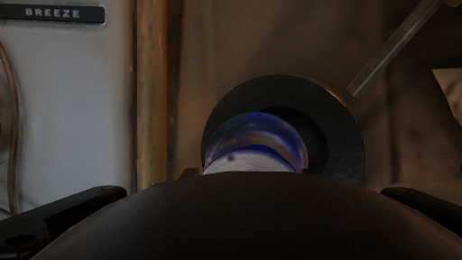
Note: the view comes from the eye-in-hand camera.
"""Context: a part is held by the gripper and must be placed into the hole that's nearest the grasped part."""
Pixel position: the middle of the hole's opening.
(277, 157)
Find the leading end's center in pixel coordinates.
(254, 164)
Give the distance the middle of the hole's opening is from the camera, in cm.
20.3 cm
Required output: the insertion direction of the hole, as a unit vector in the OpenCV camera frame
[0.30, -0.15, 0.94]
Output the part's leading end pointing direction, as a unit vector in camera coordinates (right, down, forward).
[0.07, -0.26, 0.96]
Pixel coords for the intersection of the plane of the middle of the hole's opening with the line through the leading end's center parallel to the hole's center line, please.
(261, 157)
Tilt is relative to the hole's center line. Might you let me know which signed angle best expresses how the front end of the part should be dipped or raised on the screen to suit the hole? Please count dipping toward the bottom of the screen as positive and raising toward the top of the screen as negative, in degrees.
+6°
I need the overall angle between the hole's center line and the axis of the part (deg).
15°
